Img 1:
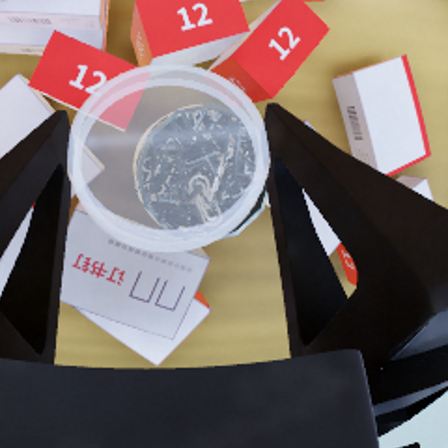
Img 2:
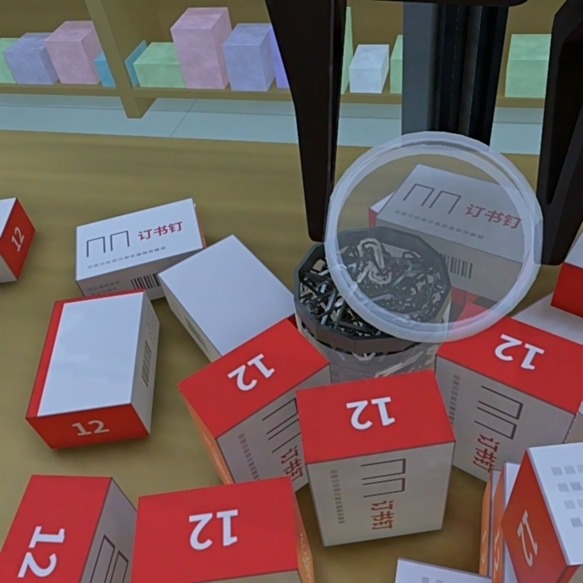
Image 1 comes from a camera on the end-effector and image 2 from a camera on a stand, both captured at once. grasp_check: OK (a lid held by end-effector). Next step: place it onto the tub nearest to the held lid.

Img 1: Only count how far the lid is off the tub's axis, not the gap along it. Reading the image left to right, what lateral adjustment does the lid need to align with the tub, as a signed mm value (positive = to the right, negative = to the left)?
+17.0 mm
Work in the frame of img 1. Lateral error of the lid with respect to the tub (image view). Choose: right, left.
Left
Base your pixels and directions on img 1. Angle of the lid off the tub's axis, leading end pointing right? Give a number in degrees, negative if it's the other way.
+6.1
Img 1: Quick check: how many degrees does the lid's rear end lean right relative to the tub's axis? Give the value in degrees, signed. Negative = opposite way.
-6.1
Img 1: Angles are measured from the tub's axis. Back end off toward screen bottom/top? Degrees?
Toward screen top, 29.2°
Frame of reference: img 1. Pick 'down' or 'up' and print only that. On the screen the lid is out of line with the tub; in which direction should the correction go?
down
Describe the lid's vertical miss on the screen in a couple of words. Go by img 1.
Too far up
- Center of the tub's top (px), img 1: (208, 174)
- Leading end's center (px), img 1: (168, 156)
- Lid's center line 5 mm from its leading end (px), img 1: (168, 148)
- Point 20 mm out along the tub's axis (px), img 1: (222, 180)
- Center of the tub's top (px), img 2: (370, 278)
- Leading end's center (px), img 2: (428, 239)
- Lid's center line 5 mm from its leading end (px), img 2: (430, 233)
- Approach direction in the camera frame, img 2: [0.12, 0.68, 0.73]
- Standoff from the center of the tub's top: 2.41 cm
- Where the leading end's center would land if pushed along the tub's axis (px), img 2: (424, 299)
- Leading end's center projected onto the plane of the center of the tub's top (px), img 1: (159, 153)
